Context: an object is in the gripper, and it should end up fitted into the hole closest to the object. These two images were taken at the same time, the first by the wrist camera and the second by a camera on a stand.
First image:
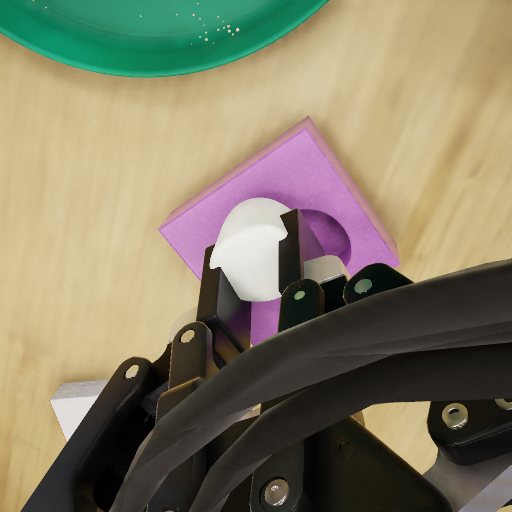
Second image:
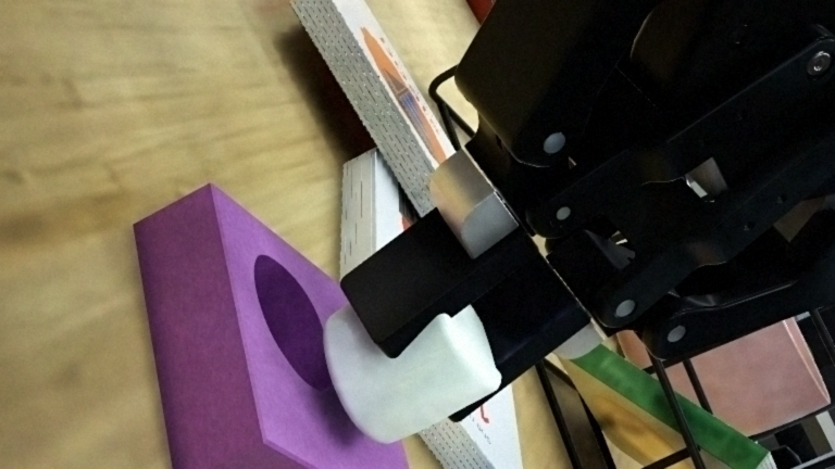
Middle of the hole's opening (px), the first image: (309, 246)
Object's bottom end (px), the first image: (266, 231)
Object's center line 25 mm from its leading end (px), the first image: (256, 260)
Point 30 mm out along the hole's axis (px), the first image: (304, 282)
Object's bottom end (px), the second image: (351, 384)
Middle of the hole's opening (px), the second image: (293, 322)
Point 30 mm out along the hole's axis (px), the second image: (414, 261)
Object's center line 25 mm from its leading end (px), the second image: (453, 334)
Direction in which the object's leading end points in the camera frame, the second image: [-0.87, 0.44, 0.24]
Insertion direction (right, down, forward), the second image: [-0.86, 0.44, 0.25]
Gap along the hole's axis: 6 mm
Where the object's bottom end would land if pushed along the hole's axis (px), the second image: (326, 395)
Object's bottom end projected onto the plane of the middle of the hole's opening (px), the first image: (268, 224)

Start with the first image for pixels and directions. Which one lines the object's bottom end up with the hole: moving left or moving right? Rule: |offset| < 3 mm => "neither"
Right

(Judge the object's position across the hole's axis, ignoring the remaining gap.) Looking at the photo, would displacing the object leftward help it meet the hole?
No

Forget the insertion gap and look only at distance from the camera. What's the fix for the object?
Move it away from the camera.

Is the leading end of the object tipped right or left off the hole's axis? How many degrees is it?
0 degrees

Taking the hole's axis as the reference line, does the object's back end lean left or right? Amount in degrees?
0 degrees

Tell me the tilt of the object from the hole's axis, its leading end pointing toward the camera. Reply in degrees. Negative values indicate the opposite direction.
1

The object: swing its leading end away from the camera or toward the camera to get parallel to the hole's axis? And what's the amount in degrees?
Away, 1 degree

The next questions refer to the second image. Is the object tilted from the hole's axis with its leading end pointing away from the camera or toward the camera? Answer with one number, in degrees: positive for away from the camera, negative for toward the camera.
-1

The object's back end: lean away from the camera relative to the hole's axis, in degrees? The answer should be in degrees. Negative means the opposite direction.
1
